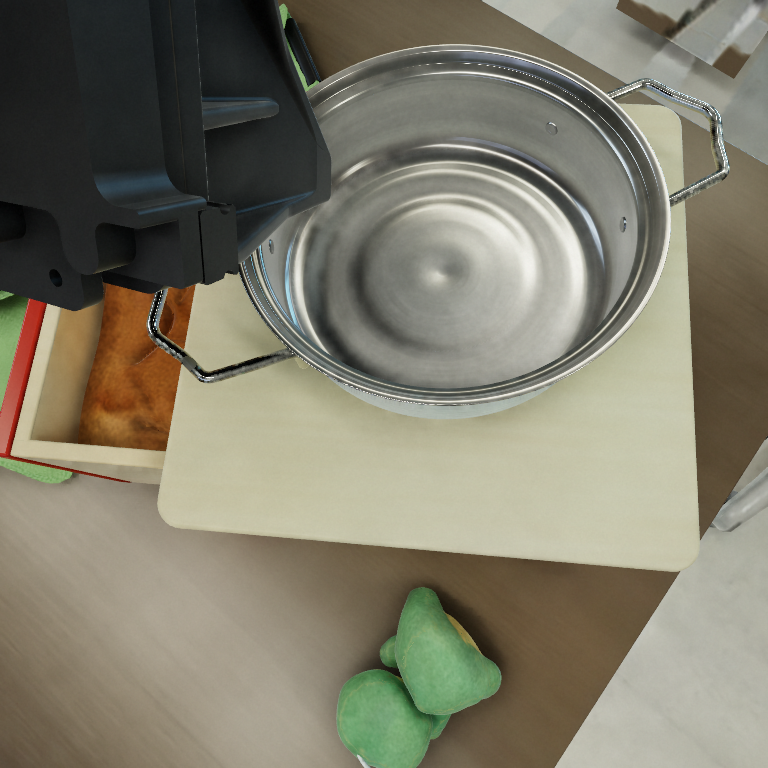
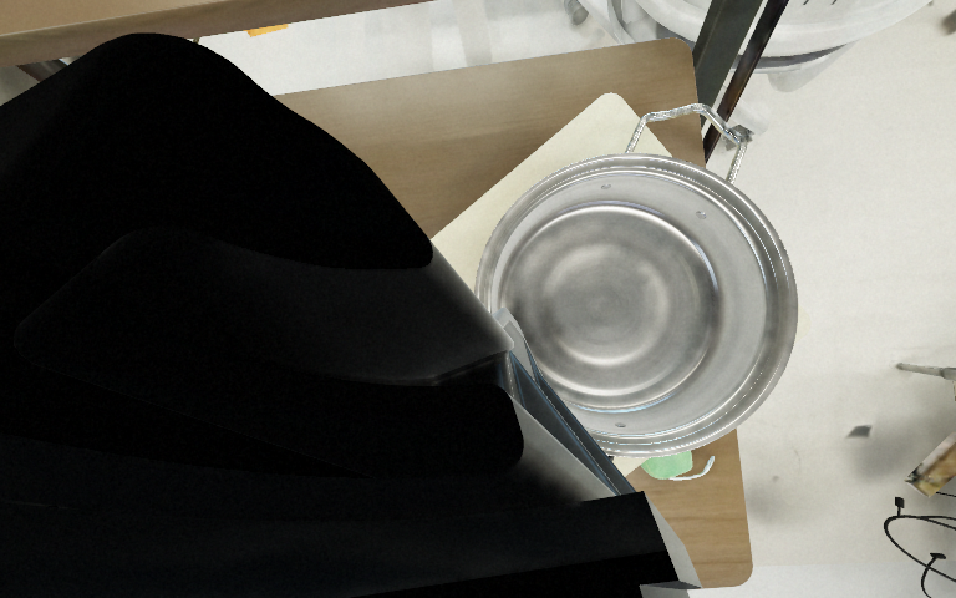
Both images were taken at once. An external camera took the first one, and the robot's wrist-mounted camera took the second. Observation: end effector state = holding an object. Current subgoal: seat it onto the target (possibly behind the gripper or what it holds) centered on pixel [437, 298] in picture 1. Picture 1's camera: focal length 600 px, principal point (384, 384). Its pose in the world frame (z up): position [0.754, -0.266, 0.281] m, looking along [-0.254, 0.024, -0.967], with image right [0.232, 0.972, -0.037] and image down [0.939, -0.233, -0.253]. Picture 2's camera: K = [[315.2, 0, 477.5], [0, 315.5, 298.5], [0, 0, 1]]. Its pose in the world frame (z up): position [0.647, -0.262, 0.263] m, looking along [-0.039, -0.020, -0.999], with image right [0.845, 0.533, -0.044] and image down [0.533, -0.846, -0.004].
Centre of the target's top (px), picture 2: (588, 305)
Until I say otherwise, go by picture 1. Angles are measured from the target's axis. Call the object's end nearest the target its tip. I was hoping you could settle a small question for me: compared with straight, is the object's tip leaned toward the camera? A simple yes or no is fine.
Yes
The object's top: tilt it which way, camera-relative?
Toward the camera.
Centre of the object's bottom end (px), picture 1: (442, 272)
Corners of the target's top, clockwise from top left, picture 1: (230, 83), (682, 104), (703, 575), (151, 525)
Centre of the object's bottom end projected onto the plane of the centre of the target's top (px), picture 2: (589, 304)
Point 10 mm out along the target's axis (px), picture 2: (595, 306)
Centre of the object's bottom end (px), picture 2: (602, 304)
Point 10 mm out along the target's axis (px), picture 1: (439, 285)
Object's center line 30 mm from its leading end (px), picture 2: (623, 301)
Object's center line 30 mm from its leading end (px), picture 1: (444, 201)
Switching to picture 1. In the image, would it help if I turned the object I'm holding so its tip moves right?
No
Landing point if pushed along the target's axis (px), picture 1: (439, 297)
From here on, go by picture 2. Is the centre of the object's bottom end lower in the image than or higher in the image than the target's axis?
Higher
